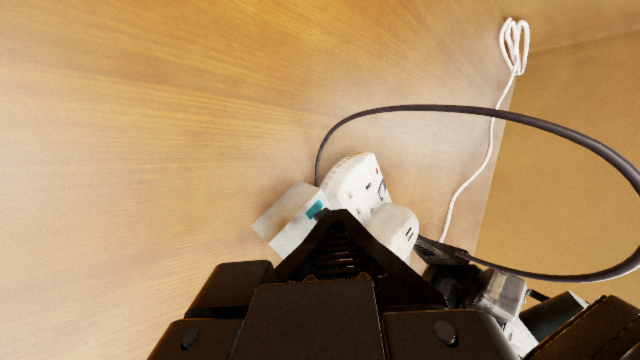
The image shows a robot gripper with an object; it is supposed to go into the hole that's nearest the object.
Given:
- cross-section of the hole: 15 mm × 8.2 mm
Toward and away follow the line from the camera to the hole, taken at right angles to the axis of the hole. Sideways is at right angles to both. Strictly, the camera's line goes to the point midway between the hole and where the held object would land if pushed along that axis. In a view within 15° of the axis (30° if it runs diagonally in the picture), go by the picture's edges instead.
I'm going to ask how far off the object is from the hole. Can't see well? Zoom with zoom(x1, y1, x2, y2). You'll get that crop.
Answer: zoom(260, 160, 360, 260)
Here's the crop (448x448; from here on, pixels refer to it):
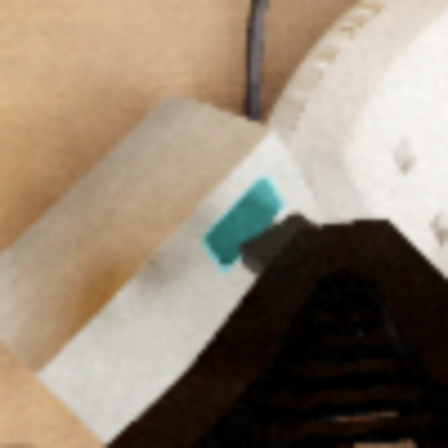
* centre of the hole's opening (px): (244, 222)
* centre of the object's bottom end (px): (270, 238)
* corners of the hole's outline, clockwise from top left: (263, 174), (284, 206), (225, 270), (202, 238)
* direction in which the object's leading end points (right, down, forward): [-0.58, -0.27, 0.77]
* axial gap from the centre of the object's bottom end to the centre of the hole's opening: 5 mm
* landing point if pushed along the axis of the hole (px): (251, 229)

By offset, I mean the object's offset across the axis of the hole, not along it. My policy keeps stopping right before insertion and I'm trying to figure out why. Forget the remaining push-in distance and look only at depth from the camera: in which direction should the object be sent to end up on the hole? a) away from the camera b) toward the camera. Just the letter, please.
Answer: b

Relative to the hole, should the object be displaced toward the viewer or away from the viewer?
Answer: Toward the viewer

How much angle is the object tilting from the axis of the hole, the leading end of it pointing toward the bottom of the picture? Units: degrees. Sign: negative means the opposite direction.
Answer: -6

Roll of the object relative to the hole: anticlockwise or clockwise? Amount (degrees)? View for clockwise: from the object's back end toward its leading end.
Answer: 16 degrees clockwise

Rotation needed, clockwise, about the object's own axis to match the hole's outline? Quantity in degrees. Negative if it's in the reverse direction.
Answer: -16

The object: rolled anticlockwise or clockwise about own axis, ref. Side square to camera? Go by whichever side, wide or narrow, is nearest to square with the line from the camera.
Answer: clockwise
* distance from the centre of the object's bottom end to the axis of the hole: 2 mm
